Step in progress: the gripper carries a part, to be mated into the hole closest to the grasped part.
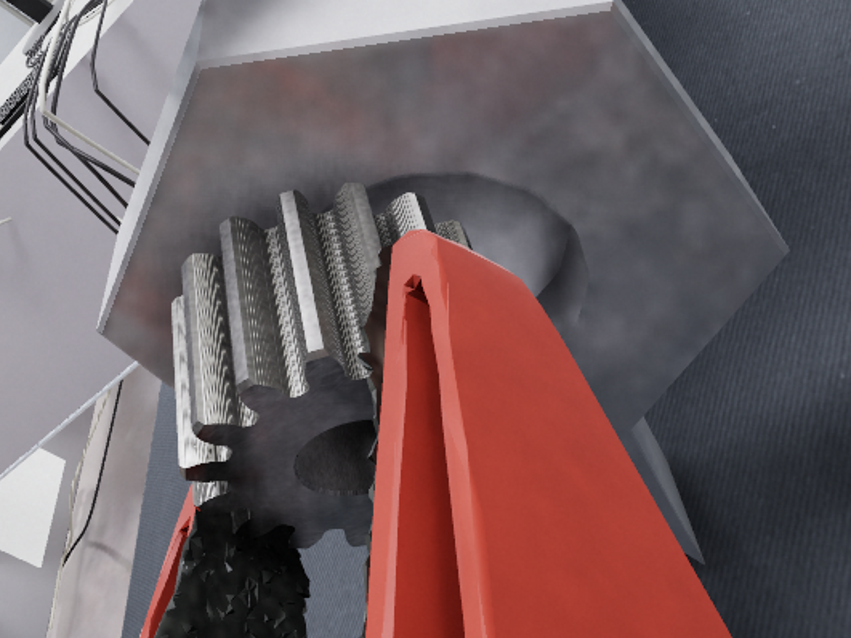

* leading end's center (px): (325, 294)
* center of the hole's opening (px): (430, 295)
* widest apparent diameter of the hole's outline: 314 px
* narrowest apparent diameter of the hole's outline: 225 px
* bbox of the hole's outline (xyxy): [275, 172, 588, 398]
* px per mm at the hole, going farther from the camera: 5.1
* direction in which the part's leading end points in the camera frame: [-0.12, -0.63, 0.77]
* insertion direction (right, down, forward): [0.01, -0.57, 0.82]
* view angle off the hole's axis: 44.6 deg
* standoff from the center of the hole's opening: 4 mm
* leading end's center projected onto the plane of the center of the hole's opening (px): (325, 274)
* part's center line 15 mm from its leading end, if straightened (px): (329, 379)

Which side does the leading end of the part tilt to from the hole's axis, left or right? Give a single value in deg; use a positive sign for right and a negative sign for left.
-6.9

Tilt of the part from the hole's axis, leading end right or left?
left

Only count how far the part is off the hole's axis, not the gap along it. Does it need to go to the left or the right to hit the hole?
right

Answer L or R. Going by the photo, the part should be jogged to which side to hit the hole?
R

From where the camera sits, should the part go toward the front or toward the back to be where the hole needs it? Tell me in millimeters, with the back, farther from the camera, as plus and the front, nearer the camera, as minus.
+6 mm

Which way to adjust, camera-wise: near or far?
Far.

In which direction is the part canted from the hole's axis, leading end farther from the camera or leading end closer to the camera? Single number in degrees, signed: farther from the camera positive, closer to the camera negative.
-5.8

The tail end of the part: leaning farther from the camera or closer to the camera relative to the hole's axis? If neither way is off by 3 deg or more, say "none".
farther
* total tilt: 9.0 deg
